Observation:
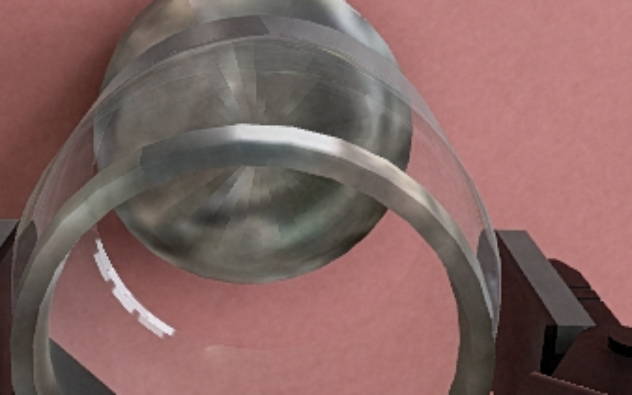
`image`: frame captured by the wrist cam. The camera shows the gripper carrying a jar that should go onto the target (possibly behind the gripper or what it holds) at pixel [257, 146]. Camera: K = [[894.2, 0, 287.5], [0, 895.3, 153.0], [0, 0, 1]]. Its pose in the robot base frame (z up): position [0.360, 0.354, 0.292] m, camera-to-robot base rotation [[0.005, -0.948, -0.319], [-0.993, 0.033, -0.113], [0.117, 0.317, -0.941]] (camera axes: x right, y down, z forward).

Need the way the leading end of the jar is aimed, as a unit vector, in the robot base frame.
[0.00, -0.11, -0.99]
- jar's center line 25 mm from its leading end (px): (259, 253)
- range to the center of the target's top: 19.0 cm
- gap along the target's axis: 13.1 mm
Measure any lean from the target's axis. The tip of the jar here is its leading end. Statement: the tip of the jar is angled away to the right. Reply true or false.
true
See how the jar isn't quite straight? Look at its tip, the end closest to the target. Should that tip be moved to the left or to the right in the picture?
Left
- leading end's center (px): (262, 200)
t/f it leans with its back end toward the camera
true
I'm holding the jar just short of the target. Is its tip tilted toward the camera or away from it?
Away from the camera.
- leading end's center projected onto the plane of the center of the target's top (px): (256, 178)
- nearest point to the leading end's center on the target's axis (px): (263, 167)
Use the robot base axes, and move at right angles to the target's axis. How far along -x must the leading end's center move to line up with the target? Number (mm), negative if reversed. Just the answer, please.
-7.2
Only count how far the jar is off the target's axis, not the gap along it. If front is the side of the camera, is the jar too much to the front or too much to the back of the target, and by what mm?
Too much to the back, 6.9 mm.
